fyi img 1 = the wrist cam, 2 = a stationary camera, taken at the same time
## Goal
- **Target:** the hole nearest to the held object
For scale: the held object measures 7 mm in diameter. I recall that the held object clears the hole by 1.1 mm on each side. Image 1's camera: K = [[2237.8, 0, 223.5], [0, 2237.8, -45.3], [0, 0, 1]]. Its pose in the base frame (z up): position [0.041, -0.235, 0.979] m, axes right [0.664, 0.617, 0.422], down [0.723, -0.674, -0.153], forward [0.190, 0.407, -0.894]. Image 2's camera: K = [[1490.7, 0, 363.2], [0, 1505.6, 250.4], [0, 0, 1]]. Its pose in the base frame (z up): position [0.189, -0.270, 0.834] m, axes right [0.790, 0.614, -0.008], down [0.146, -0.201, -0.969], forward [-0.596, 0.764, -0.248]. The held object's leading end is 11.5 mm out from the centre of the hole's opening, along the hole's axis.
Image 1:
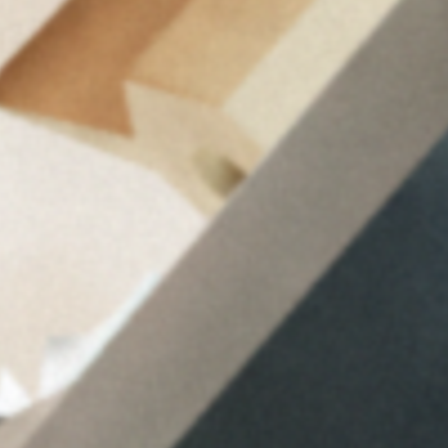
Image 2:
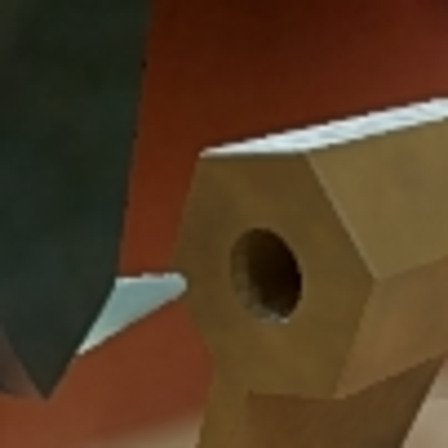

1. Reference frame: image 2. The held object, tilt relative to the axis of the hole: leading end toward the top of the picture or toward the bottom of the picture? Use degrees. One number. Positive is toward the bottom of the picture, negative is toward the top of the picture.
0

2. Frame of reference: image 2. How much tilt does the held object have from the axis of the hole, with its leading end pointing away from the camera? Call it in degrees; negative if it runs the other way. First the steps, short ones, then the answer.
If it were straight, the held object would be seen about 47° from end-on
It's seen about 37° from end-on
Its tail end leans 47 - 37 = 10° nearer to the camera, so its leading end points further from the camera
=> 10

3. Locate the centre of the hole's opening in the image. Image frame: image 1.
x=231, y=184

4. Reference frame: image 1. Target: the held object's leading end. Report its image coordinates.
x=158, y=276

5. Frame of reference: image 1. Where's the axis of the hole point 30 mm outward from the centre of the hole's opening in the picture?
x=13, y=438

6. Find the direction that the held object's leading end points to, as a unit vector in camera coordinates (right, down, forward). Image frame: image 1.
[0.47, -0.77, 0.43]

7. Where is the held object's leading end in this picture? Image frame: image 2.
x=179, y=283

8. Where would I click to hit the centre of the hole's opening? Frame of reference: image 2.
x=264, y=275

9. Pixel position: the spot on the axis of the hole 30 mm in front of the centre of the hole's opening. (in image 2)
x=21, y=354

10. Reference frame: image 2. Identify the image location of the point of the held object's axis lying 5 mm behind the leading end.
x=146, y=294

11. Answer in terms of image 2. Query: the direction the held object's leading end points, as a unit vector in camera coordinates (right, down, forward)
[0.47, -0.16, 0.87]

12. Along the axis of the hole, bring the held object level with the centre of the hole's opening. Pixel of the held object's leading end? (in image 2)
x=263, y=258

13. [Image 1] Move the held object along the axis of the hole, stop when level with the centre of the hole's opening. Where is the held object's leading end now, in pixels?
x=238, y=182

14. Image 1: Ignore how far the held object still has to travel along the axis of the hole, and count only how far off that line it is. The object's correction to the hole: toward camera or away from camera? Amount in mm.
Away from camera, 1.7 mm.

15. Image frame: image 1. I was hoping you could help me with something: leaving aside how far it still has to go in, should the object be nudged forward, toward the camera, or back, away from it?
back
